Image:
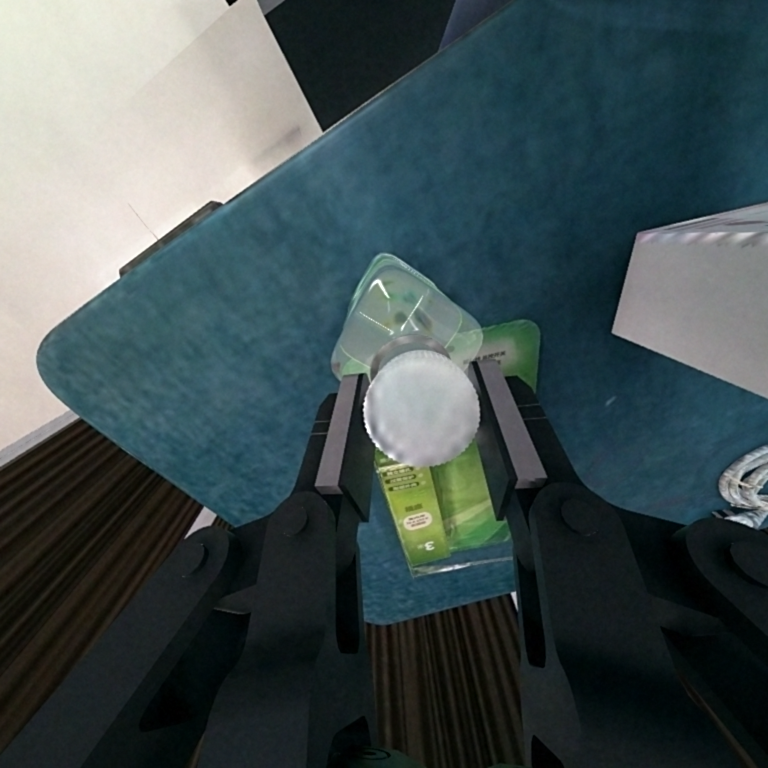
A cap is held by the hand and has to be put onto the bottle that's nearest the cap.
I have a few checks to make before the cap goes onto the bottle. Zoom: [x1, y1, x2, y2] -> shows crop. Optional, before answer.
[330, 310, 490, 470]
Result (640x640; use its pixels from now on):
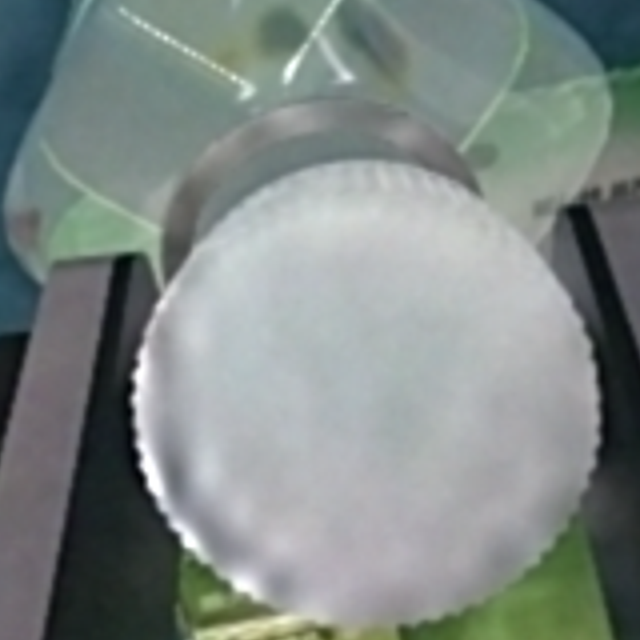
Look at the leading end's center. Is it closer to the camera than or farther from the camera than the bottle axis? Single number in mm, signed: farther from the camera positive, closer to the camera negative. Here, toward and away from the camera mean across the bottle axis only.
0
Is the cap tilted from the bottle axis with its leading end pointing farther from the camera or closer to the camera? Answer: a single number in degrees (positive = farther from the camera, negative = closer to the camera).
+18
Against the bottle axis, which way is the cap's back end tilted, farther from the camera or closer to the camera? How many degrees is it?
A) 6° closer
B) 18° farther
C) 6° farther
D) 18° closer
D
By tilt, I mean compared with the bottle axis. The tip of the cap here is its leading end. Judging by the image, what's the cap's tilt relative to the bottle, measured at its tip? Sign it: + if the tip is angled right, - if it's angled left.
4°
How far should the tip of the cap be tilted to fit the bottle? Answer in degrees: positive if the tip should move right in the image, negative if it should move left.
-4°
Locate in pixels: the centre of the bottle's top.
(325, 258)
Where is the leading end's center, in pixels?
(360, 351)
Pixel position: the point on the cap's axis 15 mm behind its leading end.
(360, 412)
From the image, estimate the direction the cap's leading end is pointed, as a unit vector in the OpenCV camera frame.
[0.13, -0.23, 0.96]
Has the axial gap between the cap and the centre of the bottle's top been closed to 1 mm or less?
no
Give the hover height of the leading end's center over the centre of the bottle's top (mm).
16 mm
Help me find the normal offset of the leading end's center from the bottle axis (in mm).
1 mm
